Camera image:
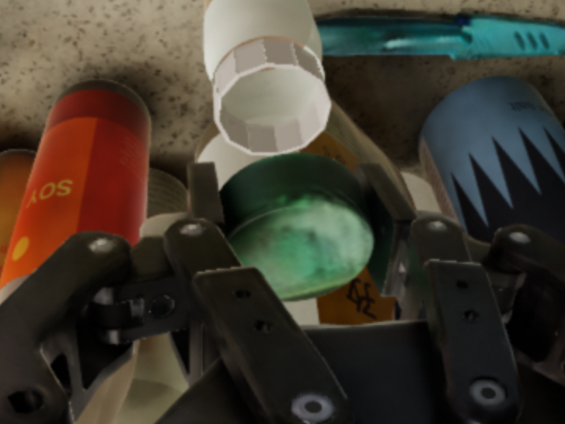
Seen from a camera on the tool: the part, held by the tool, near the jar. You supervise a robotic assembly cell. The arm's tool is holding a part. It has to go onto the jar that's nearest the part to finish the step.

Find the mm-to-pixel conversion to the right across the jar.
3.3

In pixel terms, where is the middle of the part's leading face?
(288, 208)

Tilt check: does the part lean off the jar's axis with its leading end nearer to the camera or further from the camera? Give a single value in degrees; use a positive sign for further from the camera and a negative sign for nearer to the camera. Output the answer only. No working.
-1

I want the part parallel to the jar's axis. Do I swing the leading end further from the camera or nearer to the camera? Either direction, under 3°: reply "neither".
neither

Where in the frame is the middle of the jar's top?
(272, 112)

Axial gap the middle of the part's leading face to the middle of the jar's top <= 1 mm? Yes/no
no

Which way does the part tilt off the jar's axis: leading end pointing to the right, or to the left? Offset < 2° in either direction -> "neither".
neither

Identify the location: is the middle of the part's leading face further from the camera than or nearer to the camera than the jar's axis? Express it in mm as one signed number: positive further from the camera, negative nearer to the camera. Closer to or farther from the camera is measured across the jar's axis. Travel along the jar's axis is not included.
6.9

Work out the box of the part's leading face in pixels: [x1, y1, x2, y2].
[213, 151, 361, 256]

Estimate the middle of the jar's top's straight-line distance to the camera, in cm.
18.7 cm

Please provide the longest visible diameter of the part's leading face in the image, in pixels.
151 px

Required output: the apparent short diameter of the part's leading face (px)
103 px
